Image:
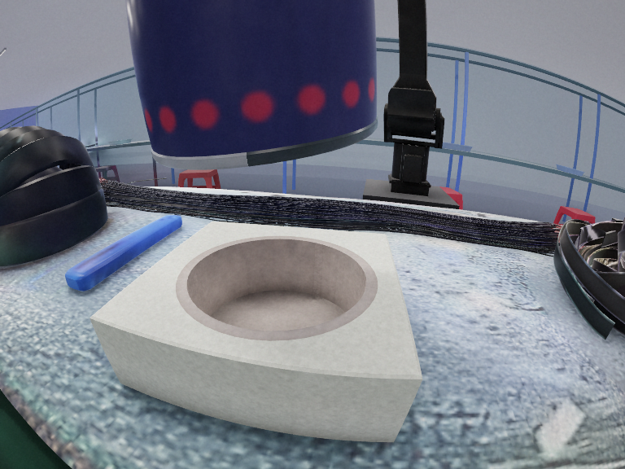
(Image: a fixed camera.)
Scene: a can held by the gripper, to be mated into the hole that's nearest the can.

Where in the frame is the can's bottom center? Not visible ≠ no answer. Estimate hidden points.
(263, 127)

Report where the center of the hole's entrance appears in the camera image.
(276, 272)

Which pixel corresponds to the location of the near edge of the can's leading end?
(265, 165)

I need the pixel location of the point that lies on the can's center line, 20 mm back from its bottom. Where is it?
(256, 62)

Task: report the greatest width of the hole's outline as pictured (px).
180

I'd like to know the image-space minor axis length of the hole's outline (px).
92

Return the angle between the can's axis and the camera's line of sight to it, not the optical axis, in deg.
77

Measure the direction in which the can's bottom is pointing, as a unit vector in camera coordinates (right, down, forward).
[0.06, 0.82, 0.57]

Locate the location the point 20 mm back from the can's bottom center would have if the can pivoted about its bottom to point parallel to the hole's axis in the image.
(265, 63)

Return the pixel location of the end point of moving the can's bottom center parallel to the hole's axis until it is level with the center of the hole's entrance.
(266, 282)

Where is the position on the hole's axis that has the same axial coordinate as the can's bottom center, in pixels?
(275, 127)

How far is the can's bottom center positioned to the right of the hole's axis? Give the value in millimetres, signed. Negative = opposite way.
-3.7

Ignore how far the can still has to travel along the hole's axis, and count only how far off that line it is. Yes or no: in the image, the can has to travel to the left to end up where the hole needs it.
No

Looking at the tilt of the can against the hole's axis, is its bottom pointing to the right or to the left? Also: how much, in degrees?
7 deg right

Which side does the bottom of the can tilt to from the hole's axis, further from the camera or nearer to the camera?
Further

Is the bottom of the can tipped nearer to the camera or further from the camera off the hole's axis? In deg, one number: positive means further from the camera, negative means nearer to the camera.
13

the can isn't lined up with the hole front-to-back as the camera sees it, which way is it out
forward, toward the camera
